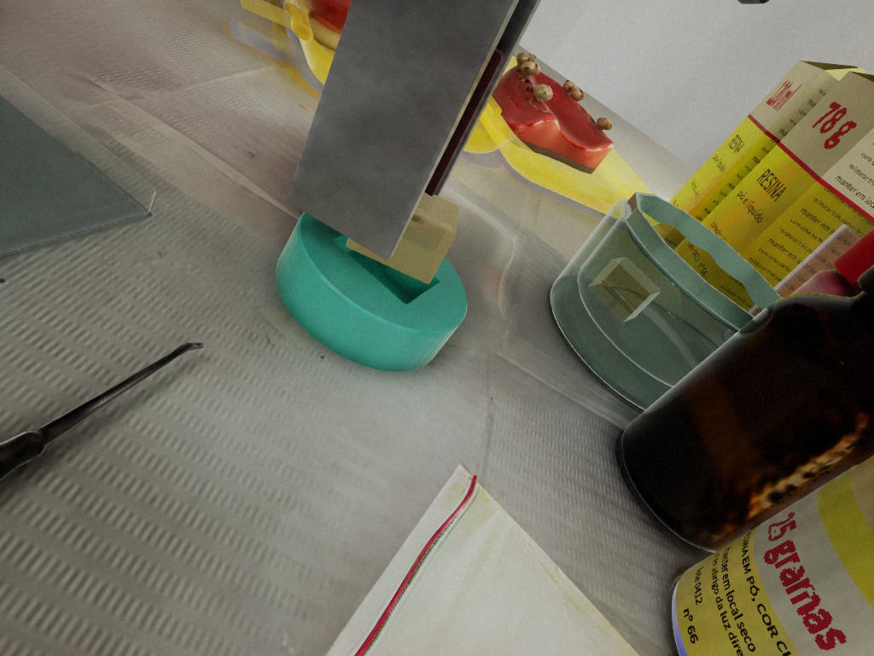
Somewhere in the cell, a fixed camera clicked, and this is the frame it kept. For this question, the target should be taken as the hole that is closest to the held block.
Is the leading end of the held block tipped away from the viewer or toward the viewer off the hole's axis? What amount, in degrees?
1° toward
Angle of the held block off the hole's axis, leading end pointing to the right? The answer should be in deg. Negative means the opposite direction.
6
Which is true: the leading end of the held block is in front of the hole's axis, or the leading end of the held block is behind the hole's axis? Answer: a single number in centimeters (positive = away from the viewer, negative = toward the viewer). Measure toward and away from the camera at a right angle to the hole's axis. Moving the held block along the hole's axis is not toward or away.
-0.10
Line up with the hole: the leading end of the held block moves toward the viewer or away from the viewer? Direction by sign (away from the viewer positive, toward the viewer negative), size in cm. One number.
0.10
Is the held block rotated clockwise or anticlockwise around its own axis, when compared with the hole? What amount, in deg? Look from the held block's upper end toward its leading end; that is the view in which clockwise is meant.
23° anticlockwise
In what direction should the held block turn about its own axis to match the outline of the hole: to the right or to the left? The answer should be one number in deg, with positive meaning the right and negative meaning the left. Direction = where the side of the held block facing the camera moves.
-23
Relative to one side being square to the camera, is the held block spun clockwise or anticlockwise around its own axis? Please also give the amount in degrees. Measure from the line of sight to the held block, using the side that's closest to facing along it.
4° anticlockwise
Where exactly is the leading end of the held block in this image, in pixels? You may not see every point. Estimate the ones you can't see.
(392, 250)
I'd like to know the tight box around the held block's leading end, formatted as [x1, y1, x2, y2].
[344, 217, 434, 285]
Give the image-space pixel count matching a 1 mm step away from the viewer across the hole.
2.1
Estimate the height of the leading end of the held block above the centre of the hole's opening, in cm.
0.36
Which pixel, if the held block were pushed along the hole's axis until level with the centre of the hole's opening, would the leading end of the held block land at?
(385, 261)
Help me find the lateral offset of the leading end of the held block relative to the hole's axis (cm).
0.12
